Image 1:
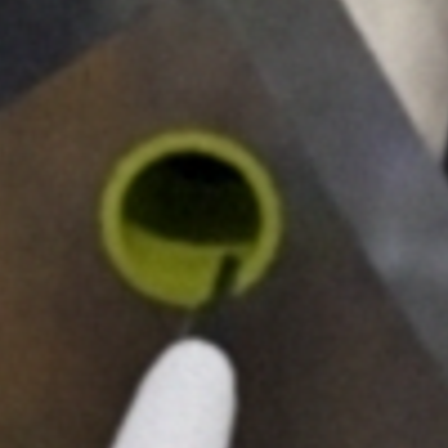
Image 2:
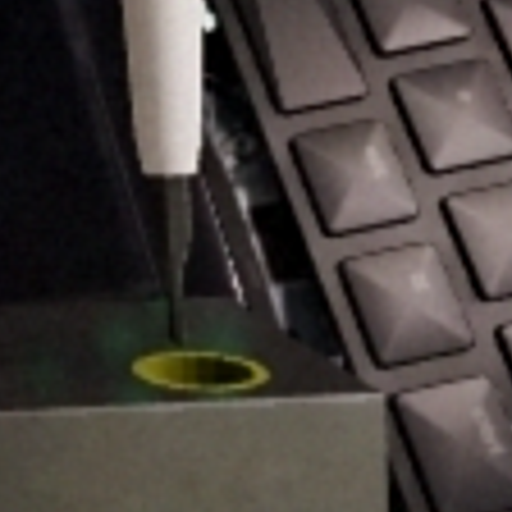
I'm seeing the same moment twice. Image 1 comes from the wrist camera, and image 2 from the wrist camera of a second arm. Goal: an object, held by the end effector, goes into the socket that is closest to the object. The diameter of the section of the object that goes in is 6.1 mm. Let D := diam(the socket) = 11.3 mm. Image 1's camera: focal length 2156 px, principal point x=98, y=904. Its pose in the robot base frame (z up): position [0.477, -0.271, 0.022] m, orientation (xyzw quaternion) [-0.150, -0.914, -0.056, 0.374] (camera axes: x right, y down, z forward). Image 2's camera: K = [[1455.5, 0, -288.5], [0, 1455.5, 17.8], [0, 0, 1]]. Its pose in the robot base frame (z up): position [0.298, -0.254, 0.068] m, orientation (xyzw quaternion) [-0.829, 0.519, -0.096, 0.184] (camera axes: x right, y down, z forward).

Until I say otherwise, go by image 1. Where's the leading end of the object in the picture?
x=233, y=253
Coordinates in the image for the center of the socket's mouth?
x=190, y=221
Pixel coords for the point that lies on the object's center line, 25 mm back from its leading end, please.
x=182, y=416
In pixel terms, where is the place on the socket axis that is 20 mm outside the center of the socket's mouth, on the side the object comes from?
x=164, y=335
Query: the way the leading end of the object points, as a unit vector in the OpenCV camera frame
[0.19, -0.66, 0.72]
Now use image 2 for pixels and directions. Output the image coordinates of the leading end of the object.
x=177, y=353
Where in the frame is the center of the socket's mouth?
x=199, y=370
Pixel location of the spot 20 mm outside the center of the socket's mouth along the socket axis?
x=195, y=186
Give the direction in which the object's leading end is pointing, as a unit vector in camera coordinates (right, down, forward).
[0.04, 1.00, -0.03]
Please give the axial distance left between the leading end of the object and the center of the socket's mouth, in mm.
2.6 mm
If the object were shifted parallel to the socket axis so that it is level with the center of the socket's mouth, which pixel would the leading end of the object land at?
x=178, y=378
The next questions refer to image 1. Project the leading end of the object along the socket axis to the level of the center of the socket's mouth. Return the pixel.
x=236, y=239
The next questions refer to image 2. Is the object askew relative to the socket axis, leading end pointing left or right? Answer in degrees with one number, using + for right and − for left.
1
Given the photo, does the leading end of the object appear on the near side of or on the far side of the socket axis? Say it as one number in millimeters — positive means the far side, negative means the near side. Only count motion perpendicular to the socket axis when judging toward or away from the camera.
-3.2
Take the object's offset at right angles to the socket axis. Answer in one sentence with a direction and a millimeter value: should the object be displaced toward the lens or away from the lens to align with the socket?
It should be displaced 3.2 mm away from the lens.
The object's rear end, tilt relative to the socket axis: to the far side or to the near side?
far side
